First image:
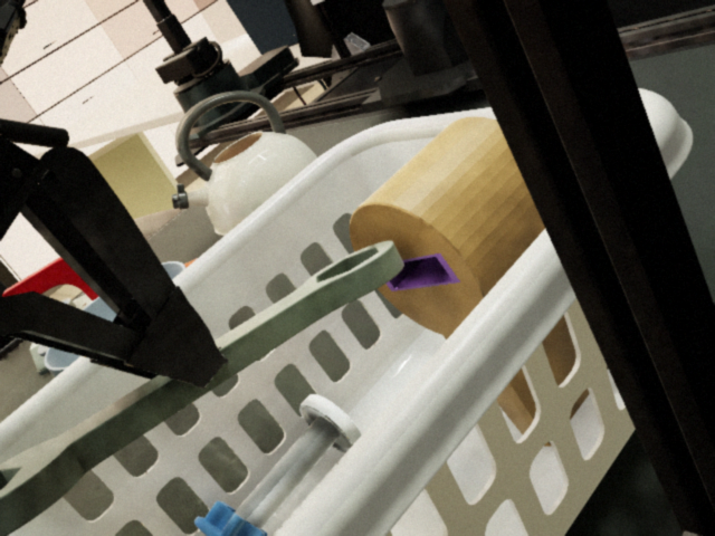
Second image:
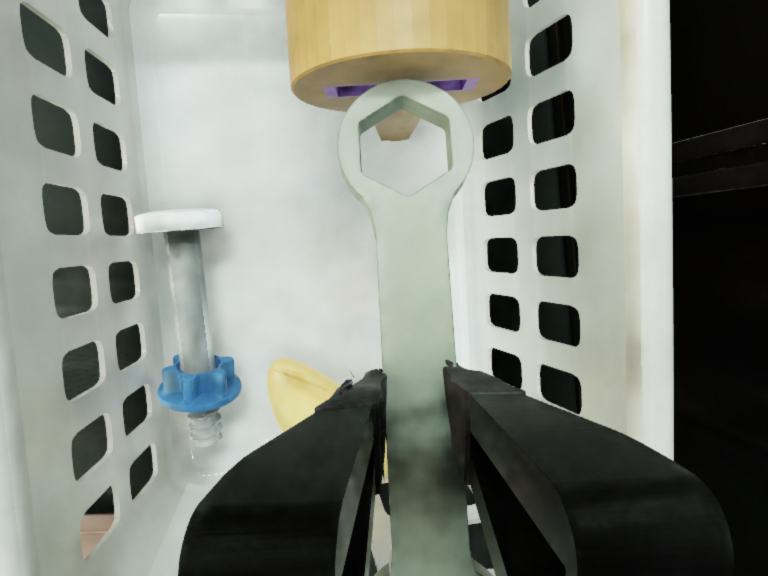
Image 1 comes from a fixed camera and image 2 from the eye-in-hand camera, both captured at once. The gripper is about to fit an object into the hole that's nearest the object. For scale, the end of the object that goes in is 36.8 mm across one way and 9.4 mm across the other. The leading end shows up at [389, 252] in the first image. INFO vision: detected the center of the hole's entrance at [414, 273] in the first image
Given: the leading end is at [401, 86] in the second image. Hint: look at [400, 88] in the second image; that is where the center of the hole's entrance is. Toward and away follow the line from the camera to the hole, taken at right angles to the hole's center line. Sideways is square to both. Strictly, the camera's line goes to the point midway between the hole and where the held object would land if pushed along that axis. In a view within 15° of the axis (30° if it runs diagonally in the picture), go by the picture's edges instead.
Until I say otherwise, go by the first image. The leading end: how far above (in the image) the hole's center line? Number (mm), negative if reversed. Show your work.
Leading end at [389, 252], hole at [414, 273]
Gap along the axis ≈ 2.8 mm
Pushed straight in, it lands at [394, 247]
Its miss has a component of 32.1 px toward the top of the picture
Scale that way ≈ 2.66 px/mm
Offset = 32.1 / 2.66 = 12.1 mm
=> +12.1
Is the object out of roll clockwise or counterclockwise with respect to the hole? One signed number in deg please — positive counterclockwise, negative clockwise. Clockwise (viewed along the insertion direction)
-1
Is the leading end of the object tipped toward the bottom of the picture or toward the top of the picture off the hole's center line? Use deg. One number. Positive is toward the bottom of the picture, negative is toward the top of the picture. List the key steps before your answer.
Leading end at [389, 252]
50 mm back along its center line: [283, 319]
If it were straight, that would be at [298, 341]
The difference has a component of 26.1 px toward the top of the picture
At about 2.92 px/mm, that's 26.1 / 2.92 = 8.9 mm
Its rear end leans asin(8.9 / 50) = 10° that way, so its leading end points toward the bottom of the picture
=> +10
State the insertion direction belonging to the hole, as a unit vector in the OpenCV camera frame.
[0.65, -0.62, 0.44]
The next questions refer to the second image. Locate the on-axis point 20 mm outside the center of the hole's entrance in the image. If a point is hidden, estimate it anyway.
[404, 155]
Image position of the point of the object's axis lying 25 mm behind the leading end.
[406, 173]
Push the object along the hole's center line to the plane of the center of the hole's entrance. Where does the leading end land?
[400, 76]
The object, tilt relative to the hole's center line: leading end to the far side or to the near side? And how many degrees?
far side, 11 deg
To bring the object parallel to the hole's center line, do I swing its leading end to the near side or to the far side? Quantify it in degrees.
near side, 11 deg
